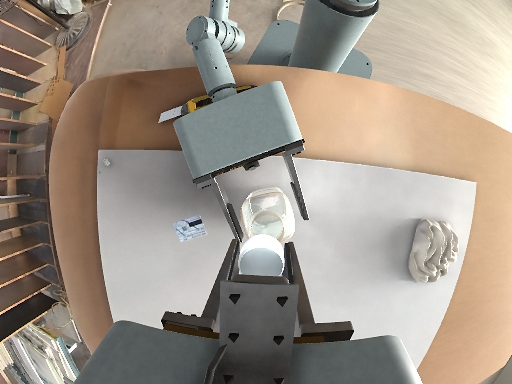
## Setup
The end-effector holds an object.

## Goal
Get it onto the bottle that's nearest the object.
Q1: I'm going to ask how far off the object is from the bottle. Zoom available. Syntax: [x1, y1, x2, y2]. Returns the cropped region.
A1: [210, 190, 310, 290]
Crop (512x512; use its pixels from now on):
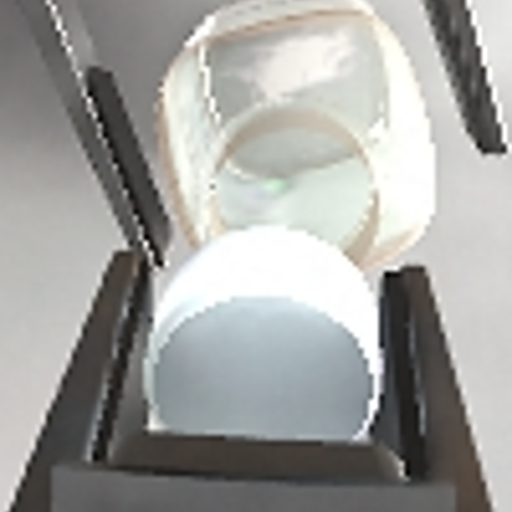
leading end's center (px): (266, 325)
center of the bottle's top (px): (294, 213)
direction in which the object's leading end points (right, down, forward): [0.06, -0.25, 0.97]
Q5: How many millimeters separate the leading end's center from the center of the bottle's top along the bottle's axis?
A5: Can't tell exactly from nearly end-on: probably 22 to 45 mm. A look from the side would help.
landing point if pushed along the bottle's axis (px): (269, 277)
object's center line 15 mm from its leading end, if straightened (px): (265, 358)
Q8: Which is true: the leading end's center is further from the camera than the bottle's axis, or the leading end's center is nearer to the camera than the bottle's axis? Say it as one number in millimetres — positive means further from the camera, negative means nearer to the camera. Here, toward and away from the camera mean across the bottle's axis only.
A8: +13.0
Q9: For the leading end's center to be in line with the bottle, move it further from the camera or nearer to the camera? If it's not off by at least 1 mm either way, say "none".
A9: nearer
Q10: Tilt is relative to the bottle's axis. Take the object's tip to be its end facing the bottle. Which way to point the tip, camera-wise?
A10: Away from the camera.
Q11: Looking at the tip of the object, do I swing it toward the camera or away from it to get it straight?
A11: Away
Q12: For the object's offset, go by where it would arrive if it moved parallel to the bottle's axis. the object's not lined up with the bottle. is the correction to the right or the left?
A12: to the right
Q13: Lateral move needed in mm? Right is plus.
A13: 4.6 mm
